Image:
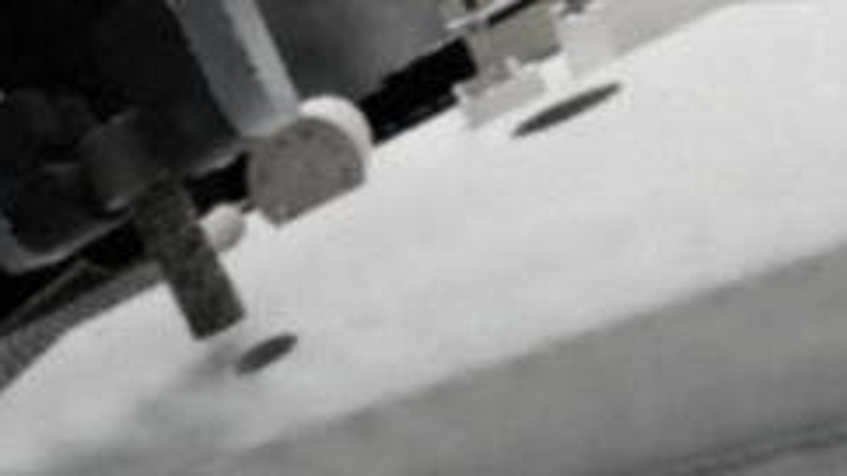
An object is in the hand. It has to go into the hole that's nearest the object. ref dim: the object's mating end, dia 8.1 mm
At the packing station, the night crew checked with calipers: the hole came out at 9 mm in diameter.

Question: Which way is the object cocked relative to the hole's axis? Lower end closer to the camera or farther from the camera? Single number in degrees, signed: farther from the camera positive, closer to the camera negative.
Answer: -9
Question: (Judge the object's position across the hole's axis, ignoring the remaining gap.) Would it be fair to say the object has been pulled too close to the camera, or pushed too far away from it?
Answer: pushed
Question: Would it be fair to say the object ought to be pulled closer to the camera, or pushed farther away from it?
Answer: pulled
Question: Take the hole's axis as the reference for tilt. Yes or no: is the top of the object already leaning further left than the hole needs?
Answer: no
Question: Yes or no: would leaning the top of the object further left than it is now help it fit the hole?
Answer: yes
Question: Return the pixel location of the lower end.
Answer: (221, 328)
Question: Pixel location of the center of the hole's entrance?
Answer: (260, 354)
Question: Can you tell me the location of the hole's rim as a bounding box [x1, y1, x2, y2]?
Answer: [227, 334, 296, 375]
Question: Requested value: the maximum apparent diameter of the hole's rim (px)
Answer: 78 px
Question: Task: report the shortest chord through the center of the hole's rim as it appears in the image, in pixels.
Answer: 22 px
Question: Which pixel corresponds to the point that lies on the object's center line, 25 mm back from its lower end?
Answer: (133, 153)
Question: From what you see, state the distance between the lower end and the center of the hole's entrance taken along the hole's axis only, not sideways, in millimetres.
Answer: 2 mm
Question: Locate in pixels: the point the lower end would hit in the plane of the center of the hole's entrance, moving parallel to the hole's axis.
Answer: (230, 343)
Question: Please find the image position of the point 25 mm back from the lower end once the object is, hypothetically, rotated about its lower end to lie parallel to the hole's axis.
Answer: (124, 153)
